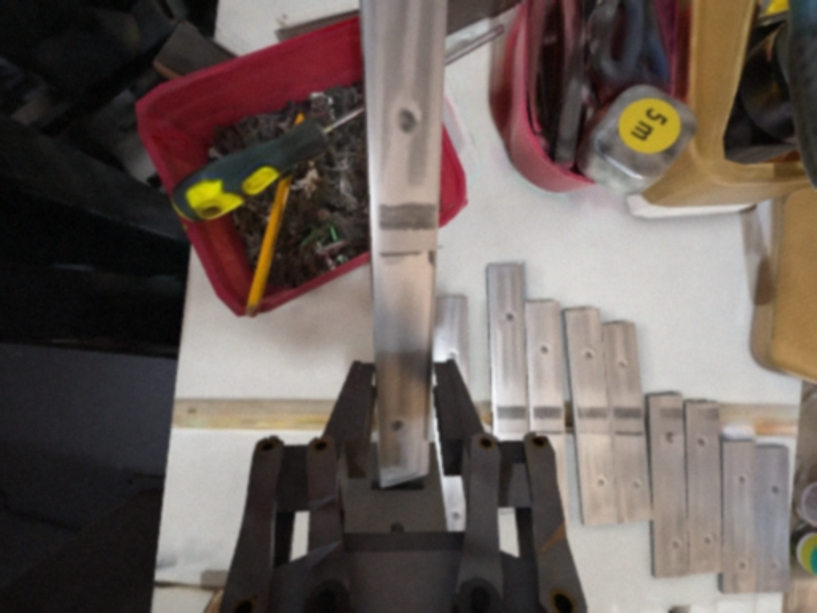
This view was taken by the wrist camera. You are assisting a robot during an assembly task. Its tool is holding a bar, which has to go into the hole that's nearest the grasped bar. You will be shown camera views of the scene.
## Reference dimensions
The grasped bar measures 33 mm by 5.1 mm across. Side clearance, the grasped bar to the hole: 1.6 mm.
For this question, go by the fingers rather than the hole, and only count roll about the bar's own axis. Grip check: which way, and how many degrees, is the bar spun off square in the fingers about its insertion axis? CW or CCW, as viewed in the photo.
CCW 18°

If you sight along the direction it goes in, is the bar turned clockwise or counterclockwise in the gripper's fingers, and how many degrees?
Counterclockwise, 18 degrees

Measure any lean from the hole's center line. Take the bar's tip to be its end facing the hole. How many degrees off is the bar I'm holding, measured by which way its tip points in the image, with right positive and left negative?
2°

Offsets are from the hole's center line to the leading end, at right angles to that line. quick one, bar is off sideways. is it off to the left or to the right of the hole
to the right

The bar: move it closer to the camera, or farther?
Farther

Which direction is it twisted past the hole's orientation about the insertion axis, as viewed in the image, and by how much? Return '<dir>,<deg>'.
counterclockwise,17
